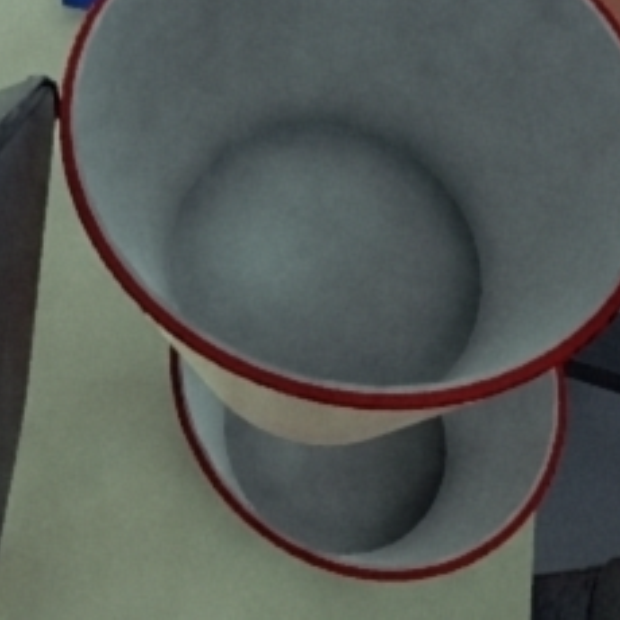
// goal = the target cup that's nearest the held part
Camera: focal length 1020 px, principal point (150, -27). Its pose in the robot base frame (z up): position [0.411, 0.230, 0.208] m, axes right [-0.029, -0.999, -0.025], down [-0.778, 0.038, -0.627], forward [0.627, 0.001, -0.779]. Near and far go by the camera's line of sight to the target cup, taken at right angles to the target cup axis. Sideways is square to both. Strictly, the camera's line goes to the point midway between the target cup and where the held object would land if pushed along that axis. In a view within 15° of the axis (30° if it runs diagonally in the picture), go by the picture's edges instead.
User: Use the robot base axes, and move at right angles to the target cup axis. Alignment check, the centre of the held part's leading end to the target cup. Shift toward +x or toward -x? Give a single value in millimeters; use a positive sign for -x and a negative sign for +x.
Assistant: 3
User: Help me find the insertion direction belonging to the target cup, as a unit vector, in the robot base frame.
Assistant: [0.00, 0.00, -1.00]
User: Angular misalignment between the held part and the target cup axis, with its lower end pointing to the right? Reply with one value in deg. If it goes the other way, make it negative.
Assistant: 1
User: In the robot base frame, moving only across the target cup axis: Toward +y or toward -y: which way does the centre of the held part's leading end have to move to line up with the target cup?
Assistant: -y
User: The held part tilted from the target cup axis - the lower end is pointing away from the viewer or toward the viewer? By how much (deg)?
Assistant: Away, 1°
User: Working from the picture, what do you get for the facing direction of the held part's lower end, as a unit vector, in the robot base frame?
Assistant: [0.01, -0.03, -1.00]
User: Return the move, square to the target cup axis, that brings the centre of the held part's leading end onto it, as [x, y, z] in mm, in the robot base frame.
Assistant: [-2.9, -7.9, 0.0]
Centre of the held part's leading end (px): (315, 300)
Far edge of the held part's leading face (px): (356, 184)
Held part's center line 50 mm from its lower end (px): (353, 98)
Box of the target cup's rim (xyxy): [182, 190, 550, 565]
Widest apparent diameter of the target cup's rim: 395 px
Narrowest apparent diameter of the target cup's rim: 348 px
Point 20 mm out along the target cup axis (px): (387, 302)
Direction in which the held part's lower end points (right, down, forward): [0.06, 0.62, 0.78]
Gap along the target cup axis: 14 mm
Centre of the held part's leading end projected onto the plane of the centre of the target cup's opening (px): (305, 337)
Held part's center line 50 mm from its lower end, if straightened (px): (370, 93)
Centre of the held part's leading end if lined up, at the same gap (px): (379, 320)
